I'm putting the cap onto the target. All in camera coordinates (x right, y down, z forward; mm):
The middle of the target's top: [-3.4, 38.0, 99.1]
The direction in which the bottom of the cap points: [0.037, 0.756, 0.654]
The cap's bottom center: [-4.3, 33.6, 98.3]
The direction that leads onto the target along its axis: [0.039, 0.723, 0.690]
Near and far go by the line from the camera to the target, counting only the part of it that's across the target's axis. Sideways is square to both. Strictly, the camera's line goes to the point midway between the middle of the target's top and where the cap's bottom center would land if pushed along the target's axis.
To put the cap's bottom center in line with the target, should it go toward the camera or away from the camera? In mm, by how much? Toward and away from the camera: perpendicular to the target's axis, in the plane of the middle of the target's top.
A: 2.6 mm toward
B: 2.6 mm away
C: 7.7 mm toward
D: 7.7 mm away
A

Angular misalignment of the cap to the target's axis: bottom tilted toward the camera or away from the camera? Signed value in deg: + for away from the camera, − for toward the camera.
-3

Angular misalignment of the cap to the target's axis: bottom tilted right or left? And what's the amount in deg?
Left, 1°

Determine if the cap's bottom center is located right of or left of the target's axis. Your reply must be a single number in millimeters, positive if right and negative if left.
-0.3
